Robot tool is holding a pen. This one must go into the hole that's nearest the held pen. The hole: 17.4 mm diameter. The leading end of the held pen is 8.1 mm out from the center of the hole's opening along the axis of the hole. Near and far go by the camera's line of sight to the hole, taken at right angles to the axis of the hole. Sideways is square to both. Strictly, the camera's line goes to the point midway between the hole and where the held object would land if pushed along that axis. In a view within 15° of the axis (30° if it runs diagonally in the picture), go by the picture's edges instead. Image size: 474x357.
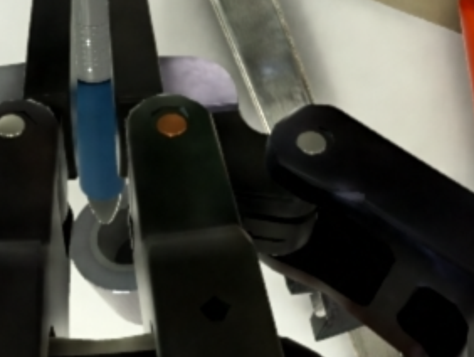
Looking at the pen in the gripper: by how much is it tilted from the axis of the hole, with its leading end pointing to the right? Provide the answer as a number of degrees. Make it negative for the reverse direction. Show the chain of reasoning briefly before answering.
Leading end at (105, 218)
50 mm back along its center line: (96, 82)
If it were straight, that would be at (40, 113)
The difference has a component of 65.1 px to the right
At about 4.81 px/mm, that's 65.1 / 4.81 = 13.5 mm
Its back end leans asin(13.5 / 50) = 16° that way, so its leading end points to the left
=> -16
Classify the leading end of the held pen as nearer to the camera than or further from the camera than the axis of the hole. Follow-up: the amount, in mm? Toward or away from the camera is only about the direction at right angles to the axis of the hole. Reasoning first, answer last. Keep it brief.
Leading end at (105, 218), hole at (128, 235)
Gap along the axis ≈ 8.1 mm
Pushed straight in, it lands at (113, 230)
Its miss has a component of 12.4 px further from the camera
Scale that way ≈ 3.2 px/mm
Offset = 12.4 / 3.2 = 3.9 mm
=> 3.9 mm further
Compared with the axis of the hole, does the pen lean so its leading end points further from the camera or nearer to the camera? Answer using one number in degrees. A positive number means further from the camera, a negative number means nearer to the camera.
-2
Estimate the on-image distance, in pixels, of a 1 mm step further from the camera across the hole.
3.2
